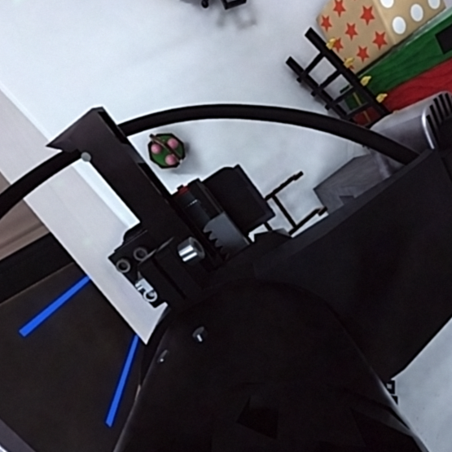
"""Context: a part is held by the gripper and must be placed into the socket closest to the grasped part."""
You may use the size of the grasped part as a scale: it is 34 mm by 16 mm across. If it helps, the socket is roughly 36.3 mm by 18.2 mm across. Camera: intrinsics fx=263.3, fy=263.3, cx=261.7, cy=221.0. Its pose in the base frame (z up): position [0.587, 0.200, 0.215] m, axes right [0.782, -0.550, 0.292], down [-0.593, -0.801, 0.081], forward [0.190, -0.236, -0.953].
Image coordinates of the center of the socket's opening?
(356, 215)
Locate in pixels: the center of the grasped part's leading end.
(310, 191)
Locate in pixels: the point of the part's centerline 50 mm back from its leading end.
(259, 233)
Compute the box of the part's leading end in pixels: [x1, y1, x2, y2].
[292, 170, 328, 211]
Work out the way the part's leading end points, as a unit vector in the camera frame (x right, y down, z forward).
[0.75, -0.61, 0.26]
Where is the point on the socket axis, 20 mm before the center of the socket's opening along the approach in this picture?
(337, 230)
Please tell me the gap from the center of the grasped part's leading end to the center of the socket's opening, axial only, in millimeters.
19.6 mm
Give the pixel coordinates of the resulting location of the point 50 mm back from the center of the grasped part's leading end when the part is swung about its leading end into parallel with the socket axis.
(257, 232)
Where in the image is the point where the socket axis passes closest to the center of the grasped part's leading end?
(338, 230)
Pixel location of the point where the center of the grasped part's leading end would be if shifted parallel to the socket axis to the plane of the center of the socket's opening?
(329, 176)
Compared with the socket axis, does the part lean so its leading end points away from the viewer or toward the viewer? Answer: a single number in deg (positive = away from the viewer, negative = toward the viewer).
+4
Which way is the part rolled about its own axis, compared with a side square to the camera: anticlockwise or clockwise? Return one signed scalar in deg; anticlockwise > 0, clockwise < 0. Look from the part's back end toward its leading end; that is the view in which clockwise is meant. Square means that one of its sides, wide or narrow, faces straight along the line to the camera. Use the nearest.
-11
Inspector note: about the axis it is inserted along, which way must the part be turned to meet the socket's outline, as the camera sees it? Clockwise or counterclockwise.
clockwise
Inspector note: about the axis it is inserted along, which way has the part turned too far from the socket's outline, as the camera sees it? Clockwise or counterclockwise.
counterclockwise
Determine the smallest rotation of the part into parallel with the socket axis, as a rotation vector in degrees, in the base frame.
[0, -5, -1]
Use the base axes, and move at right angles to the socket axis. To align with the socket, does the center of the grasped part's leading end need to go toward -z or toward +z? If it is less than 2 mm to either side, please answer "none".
+z
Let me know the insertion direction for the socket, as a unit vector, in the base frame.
[1.00, 0.00, 0.00]
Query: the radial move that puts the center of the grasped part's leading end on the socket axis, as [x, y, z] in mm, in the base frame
[0.0, -35.3, 6.5]
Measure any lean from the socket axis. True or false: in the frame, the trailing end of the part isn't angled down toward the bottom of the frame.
False
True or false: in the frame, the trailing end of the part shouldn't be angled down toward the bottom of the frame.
True
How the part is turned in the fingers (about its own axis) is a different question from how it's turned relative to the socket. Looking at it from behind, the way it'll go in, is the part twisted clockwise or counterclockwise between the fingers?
counterclockwise
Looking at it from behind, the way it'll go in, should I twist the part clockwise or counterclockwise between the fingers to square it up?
clockwise
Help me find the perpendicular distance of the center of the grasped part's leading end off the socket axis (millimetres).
35.9 mm
